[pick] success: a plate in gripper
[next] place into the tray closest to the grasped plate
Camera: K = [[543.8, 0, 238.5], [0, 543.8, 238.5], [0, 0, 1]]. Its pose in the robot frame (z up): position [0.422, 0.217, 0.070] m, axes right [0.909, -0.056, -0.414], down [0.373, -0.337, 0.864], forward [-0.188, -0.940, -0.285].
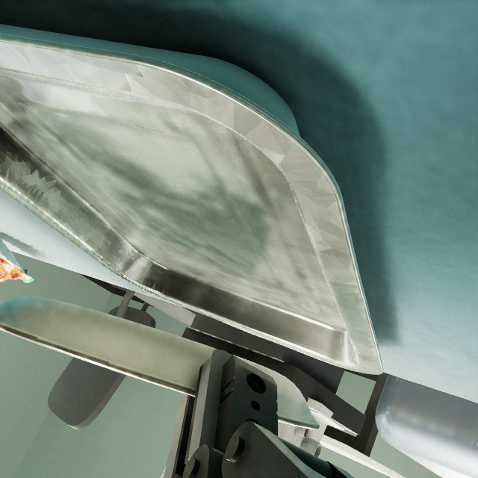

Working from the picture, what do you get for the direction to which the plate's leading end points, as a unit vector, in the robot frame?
[-0.12, 0.07, -0.99]

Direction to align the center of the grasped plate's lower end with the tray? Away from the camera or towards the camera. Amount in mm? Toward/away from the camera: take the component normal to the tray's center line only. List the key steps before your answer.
Leading end at [162, 334], tray at [165, 248]
Gap along the axis ≈ 34.0 mm
Pushed straight in, it lands at [199, 260]
Its miss has a component of 4.5 px towards the camera
Scale that way ≈ 0.51 px/mm
Offset = 4.5 / 0.51 = 8.8 mm
=> 8.8 mm away

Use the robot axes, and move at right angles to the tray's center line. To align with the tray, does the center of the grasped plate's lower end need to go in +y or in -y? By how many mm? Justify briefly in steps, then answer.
Move right ≈ -15.2 mm, along [0.96, -0.28, 0.00]
Move away from the camera ≈ 8.9 mm, along [-0.28, -0.96, 0.00]
y: -15.2 × -0.28 + 8.9 × -0.96 = -4.3 mm
=> 4.3 mm -y

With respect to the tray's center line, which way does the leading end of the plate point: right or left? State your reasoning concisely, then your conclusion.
Leading end at [162, 334]
10 mm back along its center line: [154, 358]
If it were straight, that would be at [151, 357]
The difference has a component of 3.5 px right
At about 2.52 px/mm, that's 3.5 / 2.52 = 1.4 mm
Its tail end leans asin(1.4 / 10) = 8° that way, so its leading end points left
=> Left

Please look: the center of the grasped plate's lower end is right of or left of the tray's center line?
Right

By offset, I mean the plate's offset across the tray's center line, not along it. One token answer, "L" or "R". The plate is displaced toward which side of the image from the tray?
R

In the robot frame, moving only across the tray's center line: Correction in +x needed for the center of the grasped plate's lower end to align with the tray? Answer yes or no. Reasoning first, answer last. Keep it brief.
Move right ≈ -15.2 mm, along [0.96, -0.28, 0.00]
Move away from the camera ≈ 8.9 mm, along [-0.28, -0.96, 0.00]
x: -15.2 × 0.96 + 8.9 × -0.28 = -17.1 mm
=> No

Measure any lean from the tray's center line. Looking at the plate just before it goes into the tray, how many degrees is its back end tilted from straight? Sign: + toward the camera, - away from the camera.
-2°

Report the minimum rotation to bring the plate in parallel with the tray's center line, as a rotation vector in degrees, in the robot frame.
[-4, -7, 0]
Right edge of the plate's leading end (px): [280, 372]
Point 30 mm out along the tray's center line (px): [132, 310]
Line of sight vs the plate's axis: 88 deg
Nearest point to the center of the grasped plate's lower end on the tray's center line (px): [128, 319]
